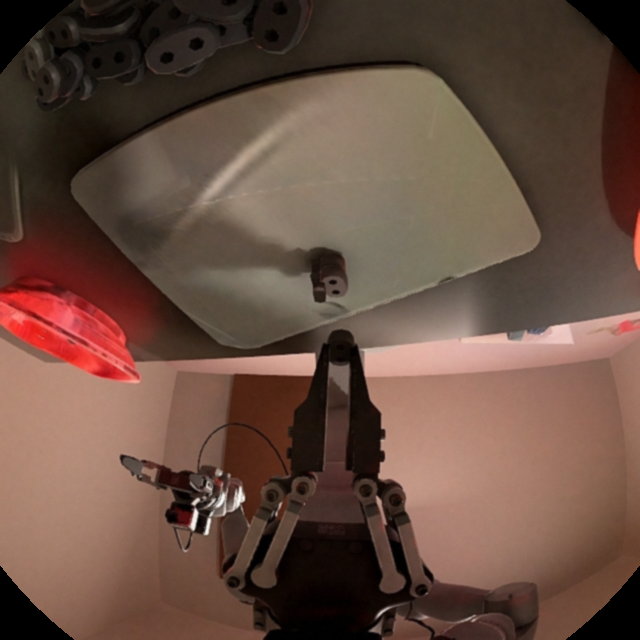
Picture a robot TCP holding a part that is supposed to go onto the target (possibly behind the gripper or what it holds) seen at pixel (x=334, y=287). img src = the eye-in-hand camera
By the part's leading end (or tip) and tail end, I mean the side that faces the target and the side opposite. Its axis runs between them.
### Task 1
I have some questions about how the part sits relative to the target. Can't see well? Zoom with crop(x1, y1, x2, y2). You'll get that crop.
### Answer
crop(290, 250, 430, 390)
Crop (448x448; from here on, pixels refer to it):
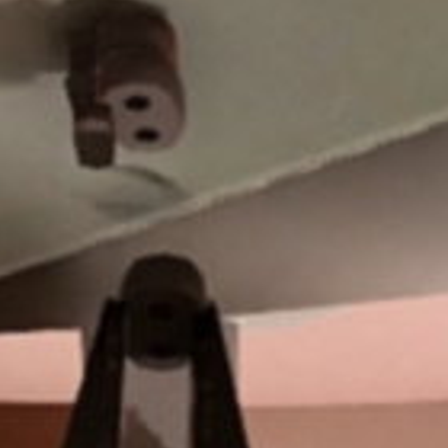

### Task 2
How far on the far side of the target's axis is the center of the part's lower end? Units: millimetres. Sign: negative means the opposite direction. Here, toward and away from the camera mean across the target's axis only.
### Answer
12.1

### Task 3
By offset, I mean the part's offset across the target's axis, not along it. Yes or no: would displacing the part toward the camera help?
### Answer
Yes
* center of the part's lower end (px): (162, 297)
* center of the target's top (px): (142, 119)
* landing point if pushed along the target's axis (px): (162, 160)

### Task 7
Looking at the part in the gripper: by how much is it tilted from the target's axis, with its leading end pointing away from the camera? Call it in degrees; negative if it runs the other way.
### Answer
20

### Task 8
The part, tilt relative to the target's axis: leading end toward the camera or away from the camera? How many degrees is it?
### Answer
away, 20°
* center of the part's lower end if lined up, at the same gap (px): (140, 263)
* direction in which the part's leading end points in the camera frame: [0.07, -0.67, 0.74]
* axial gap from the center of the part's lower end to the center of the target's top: 25.2 mm

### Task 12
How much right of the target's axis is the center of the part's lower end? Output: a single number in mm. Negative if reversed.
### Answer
3.4

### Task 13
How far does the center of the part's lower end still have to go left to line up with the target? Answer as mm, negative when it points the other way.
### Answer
3.4
